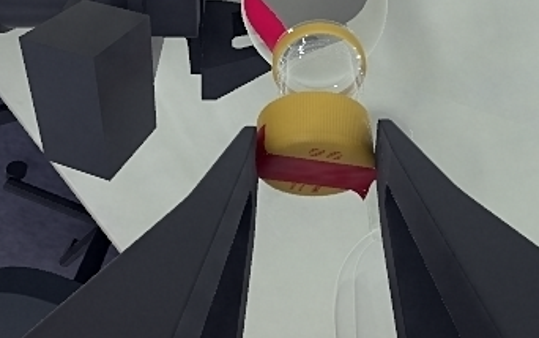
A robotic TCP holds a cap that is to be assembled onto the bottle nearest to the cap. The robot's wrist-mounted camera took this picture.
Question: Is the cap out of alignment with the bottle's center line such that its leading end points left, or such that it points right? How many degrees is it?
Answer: 0.8° right
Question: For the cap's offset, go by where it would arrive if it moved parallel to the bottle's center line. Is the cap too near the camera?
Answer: Yes
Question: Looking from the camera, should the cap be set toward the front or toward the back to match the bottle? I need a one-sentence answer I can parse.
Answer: It should be set toward the back.
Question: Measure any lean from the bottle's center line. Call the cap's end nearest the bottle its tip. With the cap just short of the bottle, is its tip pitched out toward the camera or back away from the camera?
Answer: Out toward the camera
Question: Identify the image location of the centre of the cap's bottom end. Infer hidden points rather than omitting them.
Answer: (313, 125)
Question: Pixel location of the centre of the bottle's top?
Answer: (321, 92)
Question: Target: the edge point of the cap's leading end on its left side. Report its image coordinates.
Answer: (257, 127)
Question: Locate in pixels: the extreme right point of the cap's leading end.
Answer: (370, 123)
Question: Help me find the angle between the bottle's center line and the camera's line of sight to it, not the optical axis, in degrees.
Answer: 37.8
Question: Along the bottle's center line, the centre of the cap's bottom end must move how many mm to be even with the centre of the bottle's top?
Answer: 19.8 mm
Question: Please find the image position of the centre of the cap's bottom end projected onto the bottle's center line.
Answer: (324, 139)
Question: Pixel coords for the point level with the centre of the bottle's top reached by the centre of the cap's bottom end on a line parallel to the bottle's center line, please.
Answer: (312, 79)
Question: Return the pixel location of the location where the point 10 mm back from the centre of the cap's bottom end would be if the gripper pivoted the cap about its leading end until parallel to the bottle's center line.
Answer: (314, 153)
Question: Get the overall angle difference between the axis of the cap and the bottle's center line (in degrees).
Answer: 15.8
